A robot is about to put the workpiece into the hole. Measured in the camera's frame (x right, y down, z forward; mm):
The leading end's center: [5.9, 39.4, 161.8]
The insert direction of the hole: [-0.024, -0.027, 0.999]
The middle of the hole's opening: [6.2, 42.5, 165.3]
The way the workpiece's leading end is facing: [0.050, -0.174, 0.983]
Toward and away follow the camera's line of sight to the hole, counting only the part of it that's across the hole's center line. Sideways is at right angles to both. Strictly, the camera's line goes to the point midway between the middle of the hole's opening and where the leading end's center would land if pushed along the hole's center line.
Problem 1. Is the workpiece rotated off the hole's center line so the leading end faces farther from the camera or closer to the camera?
Closer
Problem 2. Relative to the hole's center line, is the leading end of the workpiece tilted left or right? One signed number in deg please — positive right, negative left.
6
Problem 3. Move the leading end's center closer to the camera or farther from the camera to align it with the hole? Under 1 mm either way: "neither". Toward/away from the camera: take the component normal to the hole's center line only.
Farther
